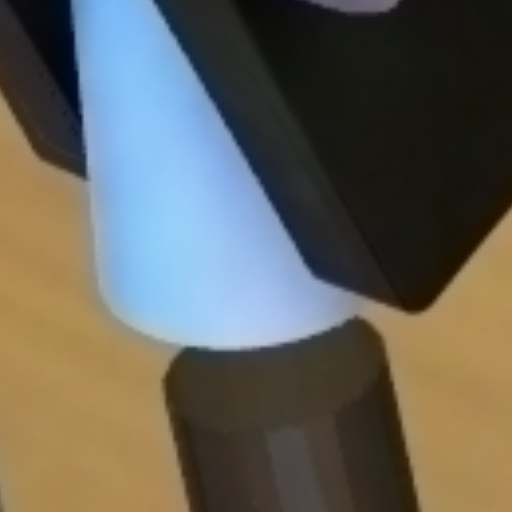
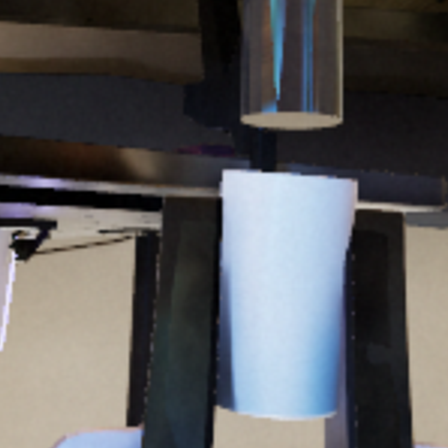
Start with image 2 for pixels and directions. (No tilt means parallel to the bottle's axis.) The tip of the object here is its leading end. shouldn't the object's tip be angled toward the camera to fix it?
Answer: no

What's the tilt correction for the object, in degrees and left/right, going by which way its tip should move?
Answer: 3° left

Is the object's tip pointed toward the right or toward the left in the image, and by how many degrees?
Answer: Toward the right, 3°
